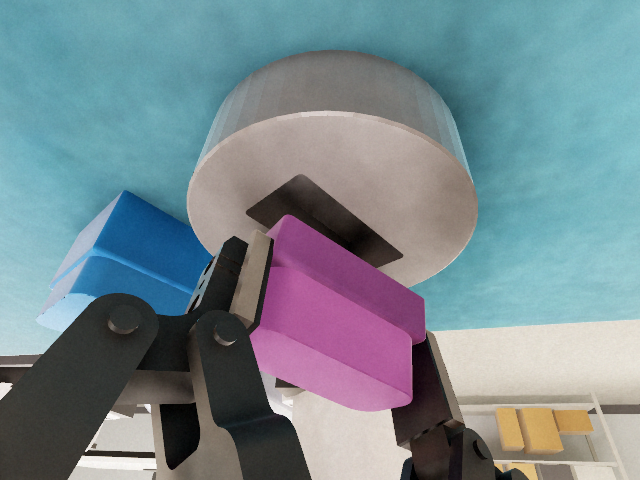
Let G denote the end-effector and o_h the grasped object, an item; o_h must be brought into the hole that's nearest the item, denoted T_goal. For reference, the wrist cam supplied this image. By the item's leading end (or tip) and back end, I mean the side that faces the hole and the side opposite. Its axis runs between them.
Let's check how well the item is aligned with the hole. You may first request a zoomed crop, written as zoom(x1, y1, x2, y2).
zoom(200, 70, 520, 390)
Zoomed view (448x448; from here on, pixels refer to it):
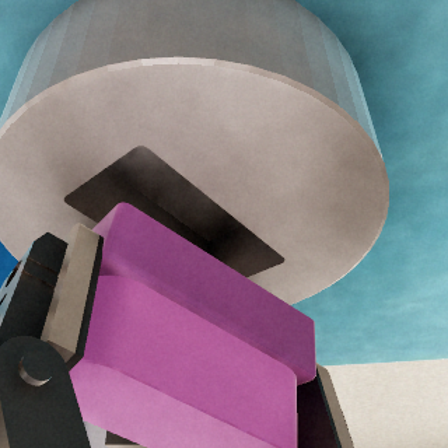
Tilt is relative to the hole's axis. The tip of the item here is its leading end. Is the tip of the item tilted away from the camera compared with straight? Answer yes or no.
yes
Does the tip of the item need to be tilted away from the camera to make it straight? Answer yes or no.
no
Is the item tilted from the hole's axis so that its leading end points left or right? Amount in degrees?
6.5° right
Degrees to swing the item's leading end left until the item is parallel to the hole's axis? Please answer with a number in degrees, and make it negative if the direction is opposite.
+6.5
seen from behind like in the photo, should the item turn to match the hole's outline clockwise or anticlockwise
clockwise
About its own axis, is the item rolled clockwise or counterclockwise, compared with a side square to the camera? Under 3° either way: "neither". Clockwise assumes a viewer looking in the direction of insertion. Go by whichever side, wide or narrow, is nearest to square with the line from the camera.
Clockwise
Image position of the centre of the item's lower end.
(190, 291)
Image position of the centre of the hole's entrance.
(181, 232)
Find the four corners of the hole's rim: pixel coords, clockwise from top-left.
(60, 199), (141, 142), (287, 260), (208, 293)
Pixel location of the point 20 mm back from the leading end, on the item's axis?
(179, 355)
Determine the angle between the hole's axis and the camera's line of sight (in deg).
52.5
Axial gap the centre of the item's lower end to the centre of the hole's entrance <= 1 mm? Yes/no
No
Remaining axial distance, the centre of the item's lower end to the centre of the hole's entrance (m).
0.021 m
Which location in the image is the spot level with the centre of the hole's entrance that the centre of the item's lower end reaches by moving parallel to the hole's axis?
(191, 231)
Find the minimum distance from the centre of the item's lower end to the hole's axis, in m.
0.003
